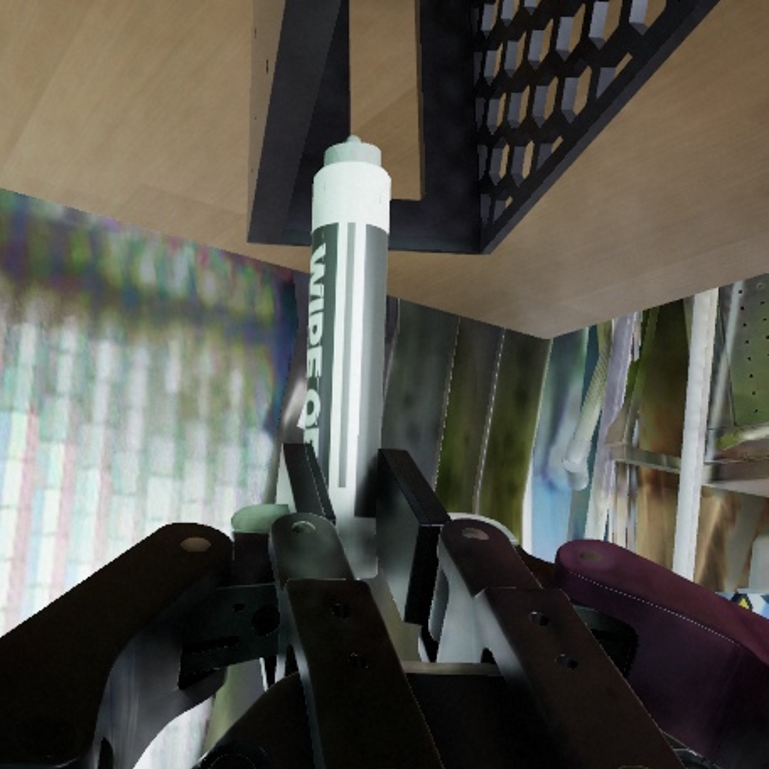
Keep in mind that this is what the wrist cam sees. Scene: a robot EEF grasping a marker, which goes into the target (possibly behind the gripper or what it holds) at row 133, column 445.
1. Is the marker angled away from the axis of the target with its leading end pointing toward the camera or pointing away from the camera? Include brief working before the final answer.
If it were straight, the marker would be seen about 57° from end-on
It's seen about 66° from end-on
Its tail end leans 66 - 57 = 9° away from the camera, so its leading end points toward the camera
Answer: Toward
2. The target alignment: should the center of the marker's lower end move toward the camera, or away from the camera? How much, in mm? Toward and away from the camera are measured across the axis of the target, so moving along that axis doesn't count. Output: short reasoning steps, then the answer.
Leading end at (353, 136), target at (445, 133)
Gap along the axis ≈ 2.3 mm
Pushed straight in, it lands at (353, 127)
Its miss has a component of 15.7 px toward the camera
Scale that way ≈ 2.44 px/mm
Offset = 15.7 / 2.44 = 6.4 mm
Answer: Away, 6.4 mm
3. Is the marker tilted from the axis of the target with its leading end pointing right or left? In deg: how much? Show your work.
Leading end at (353, 136)
50 mm back along its center line: (345, 346)
If it were straight, that would be at (355, 338)
The difference has a component of 12.1 px left
At about 4.49 px/mm, that's 12.1 / 4.49 = 2.7 mm
Its tail end leans asin(2.7 / 50) = 3° that way, so its leading end points right
Answer: Right, 3°
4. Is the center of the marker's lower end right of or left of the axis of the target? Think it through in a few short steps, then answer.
Leading end at (353, 136), target at (445, 133)
Gap along the axis ≈ 2.3 mm
Pushed straight in, it lands at (353, 127)
Its miss has a component of 92.2 px left
Scale that way ≈ 4.35 px/mm
Offset = 92.2 / 4.35 = 21.2 mm
Answer: Left
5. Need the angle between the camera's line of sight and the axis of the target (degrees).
57°
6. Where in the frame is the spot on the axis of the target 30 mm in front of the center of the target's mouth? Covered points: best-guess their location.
(450, 249)
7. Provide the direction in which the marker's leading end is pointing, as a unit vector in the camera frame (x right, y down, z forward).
[0.05, -1.00, 0.08]
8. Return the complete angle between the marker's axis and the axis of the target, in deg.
9°
